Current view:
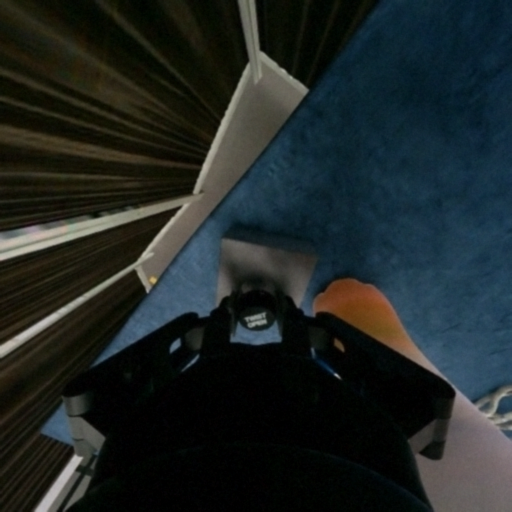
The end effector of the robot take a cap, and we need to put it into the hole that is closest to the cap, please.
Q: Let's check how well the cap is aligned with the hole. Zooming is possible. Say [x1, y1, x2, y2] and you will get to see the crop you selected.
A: [200, 260, 300, 360]
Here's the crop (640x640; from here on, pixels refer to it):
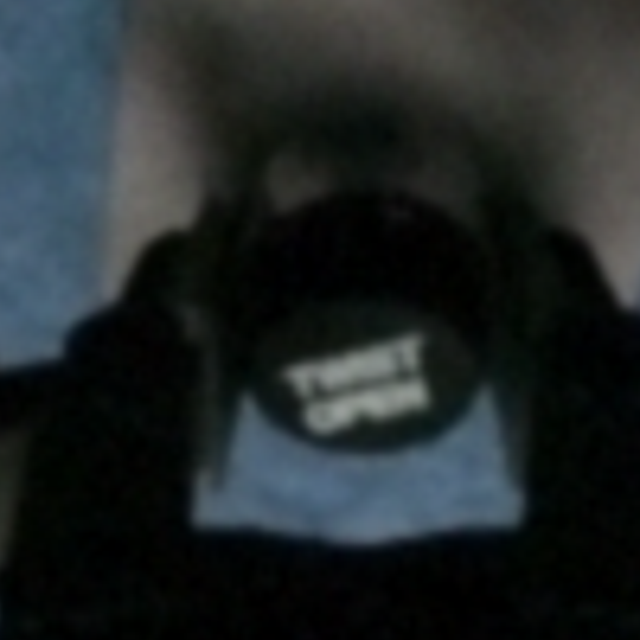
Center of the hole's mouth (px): (372, 221)
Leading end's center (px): (367, 279)
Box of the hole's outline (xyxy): [255, 120, 492, 312]
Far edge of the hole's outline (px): (362, 311)
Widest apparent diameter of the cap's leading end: 237 px
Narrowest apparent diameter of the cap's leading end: 169 px
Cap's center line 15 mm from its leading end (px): (367, 369)
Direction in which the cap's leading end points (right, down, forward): [0.01, -0.51, 0.86]
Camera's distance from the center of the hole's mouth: 16.3 cm
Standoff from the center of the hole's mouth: 12.6 mm
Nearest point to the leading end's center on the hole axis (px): (365, 279)
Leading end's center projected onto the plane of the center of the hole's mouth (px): (374, 221)
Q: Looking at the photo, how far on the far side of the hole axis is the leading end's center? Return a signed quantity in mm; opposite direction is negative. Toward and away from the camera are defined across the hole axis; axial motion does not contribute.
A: +0.1
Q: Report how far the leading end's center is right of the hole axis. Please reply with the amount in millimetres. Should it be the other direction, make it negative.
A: +0.2
